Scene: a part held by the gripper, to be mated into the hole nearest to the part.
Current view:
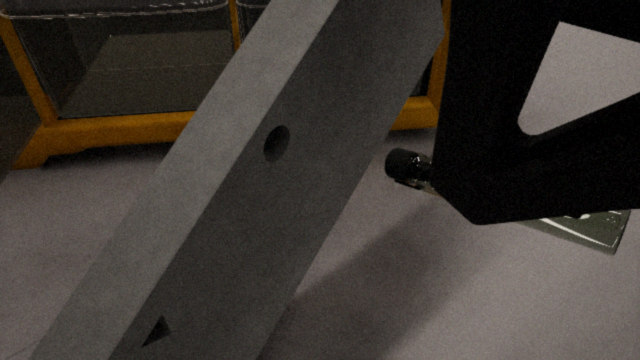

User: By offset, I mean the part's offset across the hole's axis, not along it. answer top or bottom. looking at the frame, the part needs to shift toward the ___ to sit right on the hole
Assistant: bottom

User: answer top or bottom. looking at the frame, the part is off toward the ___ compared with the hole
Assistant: top

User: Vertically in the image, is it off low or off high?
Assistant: High

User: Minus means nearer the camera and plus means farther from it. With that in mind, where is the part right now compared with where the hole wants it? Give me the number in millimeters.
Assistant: +3.7 mm

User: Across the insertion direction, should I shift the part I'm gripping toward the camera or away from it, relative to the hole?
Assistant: I should shift it toward the camera.

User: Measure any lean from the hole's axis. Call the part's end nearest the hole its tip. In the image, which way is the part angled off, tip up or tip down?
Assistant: Tip down

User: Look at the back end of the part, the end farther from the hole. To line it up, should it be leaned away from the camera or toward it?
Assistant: Away

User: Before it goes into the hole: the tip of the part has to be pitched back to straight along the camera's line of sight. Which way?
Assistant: Toward the lens

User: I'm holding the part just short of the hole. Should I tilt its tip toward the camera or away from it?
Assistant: Toward the camera.
